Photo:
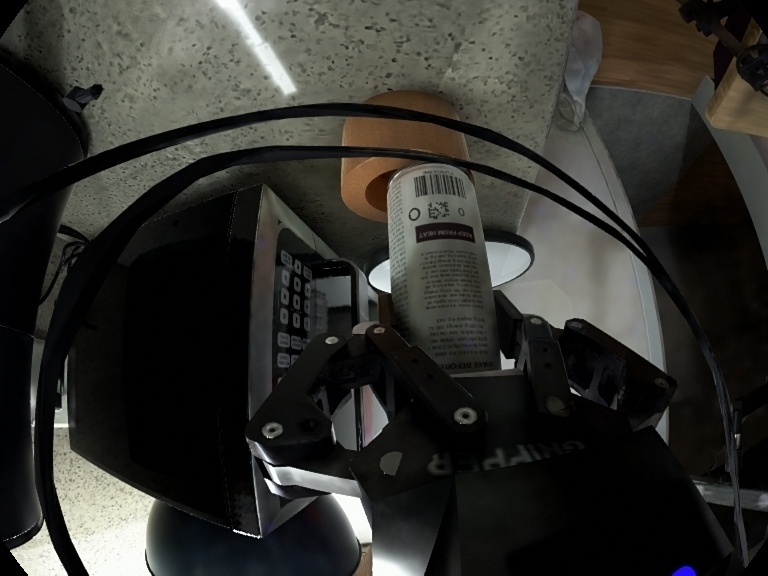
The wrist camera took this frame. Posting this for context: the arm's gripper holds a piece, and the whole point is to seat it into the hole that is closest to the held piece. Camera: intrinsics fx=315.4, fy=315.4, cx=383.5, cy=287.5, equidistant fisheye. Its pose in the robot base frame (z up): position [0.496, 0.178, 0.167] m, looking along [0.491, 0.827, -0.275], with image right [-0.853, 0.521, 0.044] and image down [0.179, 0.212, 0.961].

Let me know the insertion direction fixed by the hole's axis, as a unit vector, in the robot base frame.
[0.00, 0.00, -1.00]
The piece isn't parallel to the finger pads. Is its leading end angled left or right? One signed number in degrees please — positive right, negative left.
1
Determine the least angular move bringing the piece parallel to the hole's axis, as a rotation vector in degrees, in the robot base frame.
[-3, 1, 0]
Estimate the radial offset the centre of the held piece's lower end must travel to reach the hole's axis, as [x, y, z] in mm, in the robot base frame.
[16.7, 3.8, 0.0]
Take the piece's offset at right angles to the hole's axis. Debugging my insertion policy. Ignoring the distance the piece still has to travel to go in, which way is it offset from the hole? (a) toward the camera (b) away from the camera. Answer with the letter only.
a
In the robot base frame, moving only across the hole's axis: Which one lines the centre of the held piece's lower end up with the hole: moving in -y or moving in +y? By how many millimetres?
+y, 3.8 mm
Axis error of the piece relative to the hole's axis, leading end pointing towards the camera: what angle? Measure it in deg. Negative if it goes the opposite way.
-4
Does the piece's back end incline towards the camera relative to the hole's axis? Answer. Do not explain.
Yes
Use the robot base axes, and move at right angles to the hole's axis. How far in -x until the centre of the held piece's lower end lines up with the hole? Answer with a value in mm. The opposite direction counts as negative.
-16.7
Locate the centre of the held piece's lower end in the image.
x=429, y=186
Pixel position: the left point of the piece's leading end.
x=387, y=190
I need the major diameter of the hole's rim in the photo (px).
86 px
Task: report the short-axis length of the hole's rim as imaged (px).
47 px
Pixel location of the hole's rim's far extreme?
x=411, y=214
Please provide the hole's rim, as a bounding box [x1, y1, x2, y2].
[365, 167, 451, 214]
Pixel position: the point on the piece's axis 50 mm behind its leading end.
x=438, y=258
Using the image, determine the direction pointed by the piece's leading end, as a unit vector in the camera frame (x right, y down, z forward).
[-0.03, -0.94, 0.33]
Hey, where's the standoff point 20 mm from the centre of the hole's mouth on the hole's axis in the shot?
x=410, y=220
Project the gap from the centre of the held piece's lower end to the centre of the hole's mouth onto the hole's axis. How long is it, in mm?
2.4 mm
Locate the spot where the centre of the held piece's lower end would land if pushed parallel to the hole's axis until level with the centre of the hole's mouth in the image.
x=429, y=183
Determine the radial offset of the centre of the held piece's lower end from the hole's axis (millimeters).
17.1 mm
